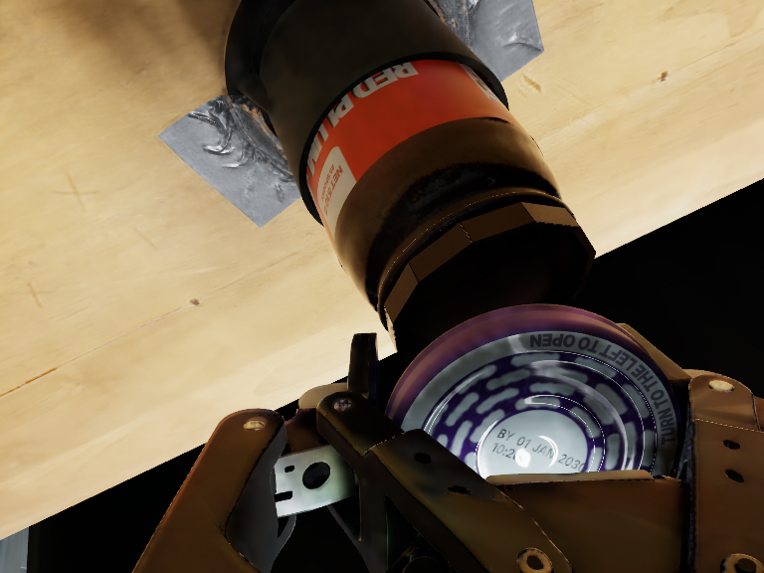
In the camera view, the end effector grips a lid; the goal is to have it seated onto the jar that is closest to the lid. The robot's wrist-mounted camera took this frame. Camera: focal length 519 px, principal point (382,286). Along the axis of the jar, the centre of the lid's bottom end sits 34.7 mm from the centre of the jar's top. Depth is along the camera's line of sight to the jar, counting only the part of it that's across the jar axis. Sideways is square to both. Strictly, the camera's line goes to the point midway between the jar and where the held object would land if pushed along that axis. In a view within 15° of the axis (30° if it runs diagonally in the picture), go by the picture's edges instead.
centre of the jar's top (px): (495,305)
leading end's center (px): (523,435)
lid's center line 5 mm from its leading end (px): (529,448)
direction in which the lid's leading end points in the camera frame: [-0.03, -0.33, 0.94]
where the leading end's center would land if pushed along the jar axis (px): (461,322)
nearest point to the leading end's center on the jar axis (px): (563,416)
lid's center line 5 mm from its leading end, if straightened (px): (534,455)
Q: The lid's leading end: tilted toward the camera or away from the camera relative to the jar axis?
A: away
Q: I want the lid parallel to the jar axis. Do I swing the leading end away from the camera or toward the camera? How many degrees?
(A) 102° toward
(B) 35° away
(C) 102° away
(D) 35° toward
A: D
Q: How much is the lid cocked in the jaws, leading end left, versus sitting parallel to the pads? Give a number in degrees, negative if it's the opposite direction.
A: 0
